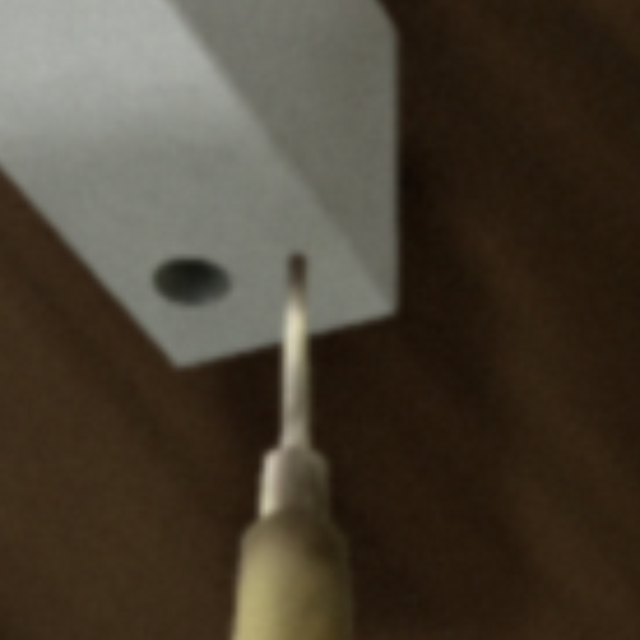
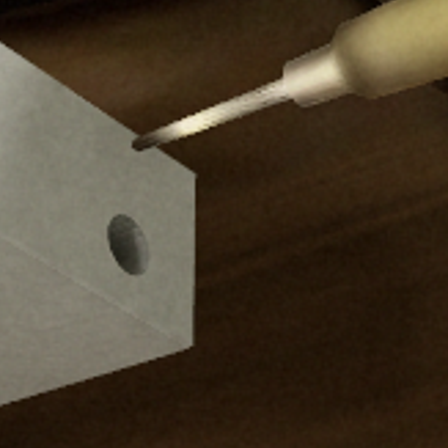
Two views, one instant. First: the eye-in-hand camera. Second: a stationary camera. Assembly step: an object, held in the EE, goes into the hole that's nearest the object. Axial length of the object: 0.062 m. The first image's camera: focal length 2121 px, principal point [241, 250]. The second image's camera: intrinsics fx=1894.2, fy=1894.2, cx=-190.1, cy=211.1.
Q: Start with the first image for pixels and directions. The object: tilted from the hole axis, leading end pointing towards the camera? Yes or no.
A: yes
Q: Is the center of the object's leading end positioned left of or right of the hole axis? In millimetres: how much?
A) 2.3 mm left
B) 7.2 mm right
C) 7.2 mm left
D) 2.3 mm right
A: B
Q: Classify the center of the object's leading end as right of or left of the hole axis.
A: right
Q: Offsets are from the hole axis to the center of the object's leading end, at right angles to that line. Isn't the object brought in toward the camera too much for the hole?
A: Yes
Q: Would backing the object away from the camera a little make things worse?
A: No
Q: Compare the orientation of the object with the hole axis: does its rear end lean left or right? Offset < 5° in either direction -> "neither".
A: neither
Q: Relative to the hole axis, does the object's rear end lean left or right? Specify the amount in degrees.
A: right, 1°
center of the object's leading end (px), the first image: [297, 251]
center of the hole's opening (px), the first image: [192, 282]
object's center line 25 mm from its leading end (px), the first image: [295, 581]
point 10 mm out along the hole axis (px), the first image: [183, 400]
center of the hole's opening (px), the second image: [128, 245]
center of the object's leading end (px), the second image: [131, 147]
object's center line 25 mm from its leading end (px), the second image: [389, 49]
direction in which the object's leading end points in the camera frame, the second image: [-0.70, 0.29, 0.65]
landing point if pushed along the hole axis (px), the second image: [122, 151]
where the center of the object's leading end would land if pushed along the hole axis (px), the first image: [297, 241]
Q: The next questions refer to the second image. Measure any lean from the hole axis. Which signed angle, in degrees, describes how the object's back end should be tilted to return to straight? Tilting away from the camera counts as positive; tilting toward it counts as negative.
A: -2°
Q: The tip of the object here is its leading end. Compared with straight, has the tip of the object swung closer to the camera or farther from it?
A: closer
